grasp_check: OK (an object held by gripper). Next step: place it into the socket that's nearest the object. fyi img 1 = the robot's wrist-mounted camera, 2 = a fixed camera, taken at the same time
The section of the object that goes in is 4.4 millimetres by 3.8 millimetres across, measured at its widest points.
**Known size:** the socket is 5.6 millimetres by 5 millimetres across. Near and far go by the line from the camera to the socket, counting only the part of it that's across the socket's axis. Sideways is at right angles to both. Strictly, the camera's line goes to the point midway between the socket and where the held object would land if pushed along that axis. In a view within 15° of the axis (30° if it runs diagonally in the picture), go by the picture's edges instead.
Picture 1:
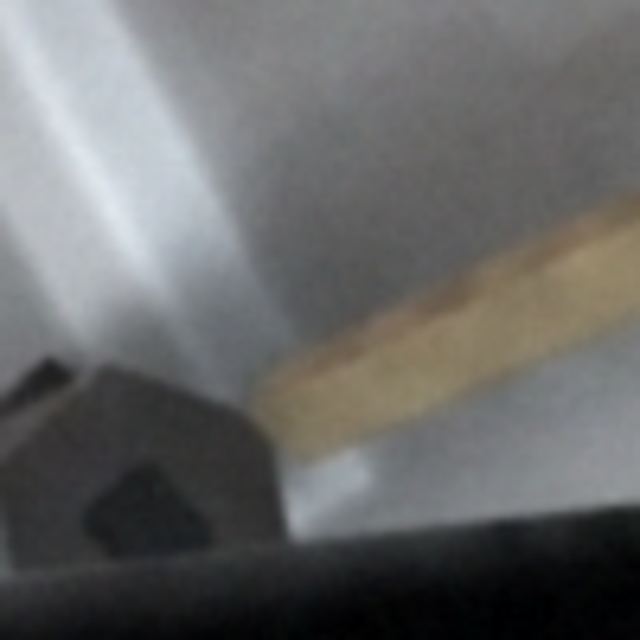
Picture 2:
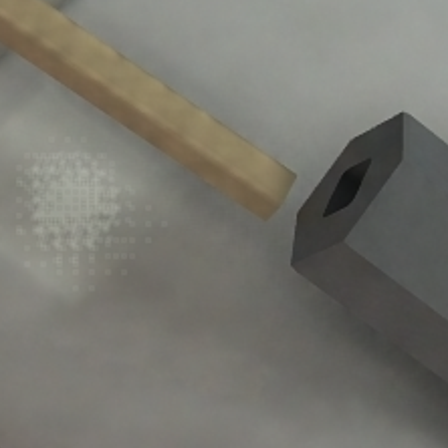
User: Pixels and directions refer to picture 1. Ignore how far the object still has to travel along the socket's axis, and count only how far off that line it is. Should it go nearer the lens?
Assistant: Yes

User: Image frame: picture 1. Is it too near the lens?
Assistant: No

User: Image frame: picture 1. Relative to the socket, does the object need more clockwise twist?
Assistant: Yes.

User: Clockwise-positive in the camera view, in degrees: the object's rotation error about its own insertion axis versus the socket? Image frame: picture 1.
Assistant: -9°

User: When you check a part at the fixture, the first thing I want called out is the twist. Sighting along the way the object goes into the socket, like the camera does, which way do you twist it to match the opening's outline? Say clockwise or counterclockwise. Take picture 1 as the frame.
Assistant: clockwise

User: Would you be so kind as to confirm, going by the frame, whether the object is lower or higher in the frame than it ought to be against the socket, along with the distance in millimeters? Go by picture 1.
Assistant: Higher, 2.2 mm

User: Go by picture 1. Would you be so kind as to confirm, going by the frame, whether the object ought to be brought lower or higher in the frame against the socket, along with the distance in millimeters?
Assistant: Lower, 2.2 mm

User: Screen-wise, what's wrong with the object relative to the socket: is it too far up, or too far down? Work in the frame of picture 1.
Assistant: It's too far up on the screen.

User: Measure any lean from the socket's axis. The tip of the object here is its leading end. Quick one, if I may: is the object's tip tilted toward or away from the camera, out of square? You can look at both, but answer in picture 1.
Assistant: Toward

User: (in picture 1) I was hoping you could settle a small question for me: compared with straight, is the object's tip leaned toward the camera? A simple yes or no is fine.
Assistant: Yes
